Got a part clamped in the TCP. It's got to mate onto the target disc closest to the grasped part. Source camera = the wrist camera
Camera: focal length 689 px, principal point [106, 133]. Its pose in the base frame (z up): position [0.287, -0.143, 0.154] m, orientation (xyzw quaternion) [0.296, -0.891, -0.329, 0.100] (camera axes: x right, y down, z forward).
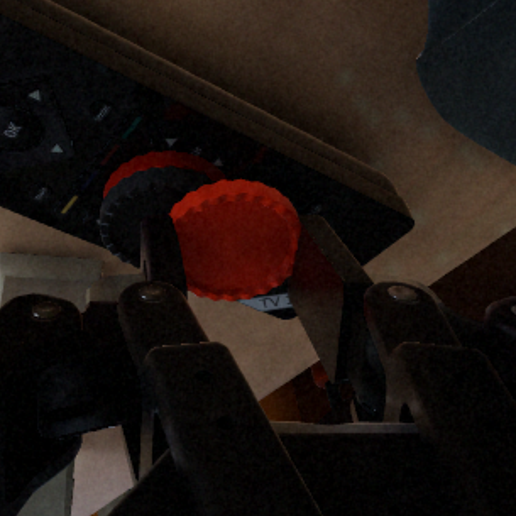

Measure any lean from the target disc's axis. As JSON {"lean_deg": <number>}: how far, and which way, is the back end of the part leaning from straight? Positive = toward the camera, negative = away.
{"lean_deg": 8}
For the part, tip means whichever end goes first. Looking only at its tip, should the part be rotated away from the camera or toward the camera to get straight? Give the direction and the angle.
Toward the camera, 8°
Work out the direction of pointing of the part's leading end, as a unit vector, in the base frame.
[-0.07, 0.13, -0.99]
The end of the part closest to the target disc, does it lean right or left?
It leans left.
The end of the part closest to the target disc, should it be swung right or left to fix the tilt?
It should be swung right.
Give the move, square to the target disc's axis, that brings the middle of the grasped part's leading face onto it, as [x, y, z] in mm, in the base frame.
[10.0, 11.6, 0.0]
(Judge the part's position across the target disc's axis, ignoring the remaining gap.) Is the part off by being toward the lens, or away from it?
Toward the lens, 1 mm.
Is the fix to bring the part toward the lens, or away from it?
Away from the lens, 1 mm.
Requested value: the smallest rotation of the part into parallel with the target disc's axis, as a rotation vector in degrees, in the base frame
[-7, -4, 0]
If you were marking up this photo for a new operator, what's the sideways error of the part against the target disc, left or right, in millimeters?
Right, 15 mm
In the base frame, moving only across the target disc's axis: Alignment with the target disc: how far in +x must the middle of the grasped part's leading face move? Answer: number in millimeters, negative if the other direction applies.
10
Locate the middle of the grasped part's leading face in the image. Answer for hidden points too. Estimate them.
[229, 233]
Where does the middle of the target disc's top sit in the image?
[166, 231]
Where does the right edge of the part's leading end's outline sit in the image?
[298, 225]
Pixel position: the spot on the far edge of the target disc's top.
[172, 273]
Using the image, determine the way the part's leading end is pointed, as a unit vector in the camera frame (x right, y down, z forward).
[0.00, -0.53, 0.85]
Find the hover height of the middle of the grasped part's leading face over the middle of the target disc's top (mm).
4 mm
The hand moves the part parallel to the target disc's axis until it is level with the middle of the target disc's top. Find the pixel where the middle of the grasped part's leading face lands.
[227, 222]
